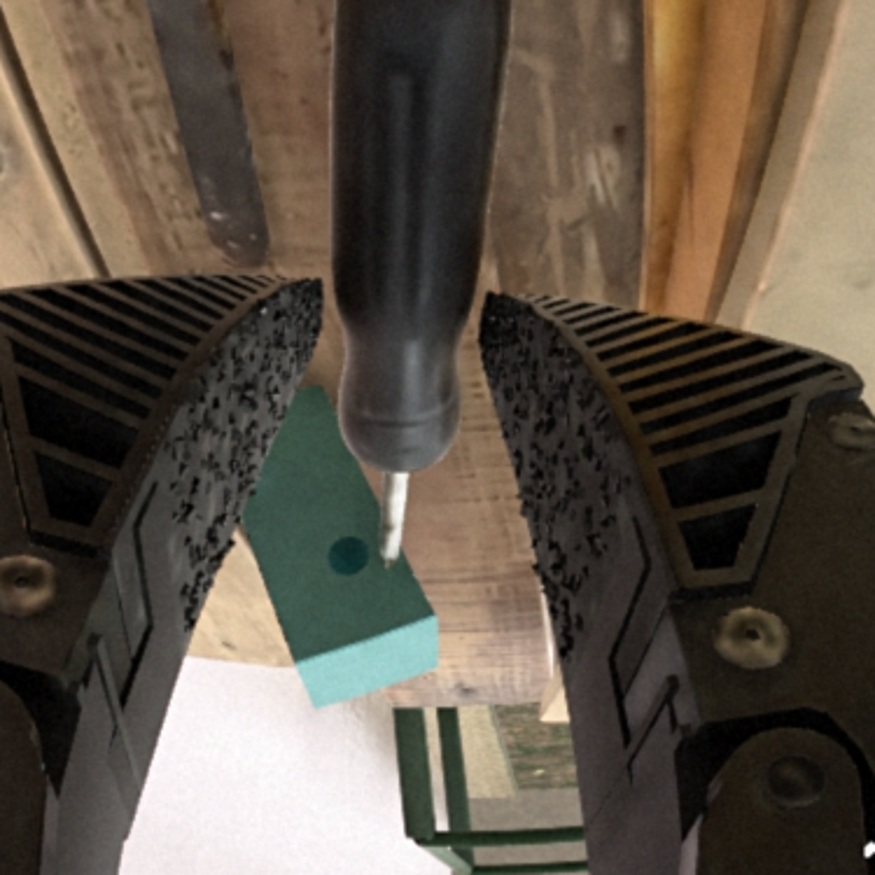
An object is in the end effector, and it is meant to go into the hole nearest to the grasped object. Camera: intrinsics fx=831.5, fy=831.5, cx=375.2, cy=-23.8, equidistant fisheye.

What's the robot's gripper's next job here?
Tilt the object's back end 5° left and 2° away from the camera, pivoting on its leading end. Shift the object 7.7 mm left and 4.7 mm away from the camera. Then guide it straight in.
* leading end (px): [387, 566]
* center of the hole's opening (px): [348, 555]
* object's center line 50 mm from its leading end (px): [399, 444]
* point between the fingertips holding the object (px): [404, 280]
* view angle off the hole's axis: 28°
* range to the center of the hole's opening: 19.1 cm
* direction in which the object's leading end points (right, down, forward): [-0.03, 0.91, 0.41]
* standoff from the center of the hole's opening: 0.8 mm
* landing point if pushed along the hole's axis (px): [388, 568]
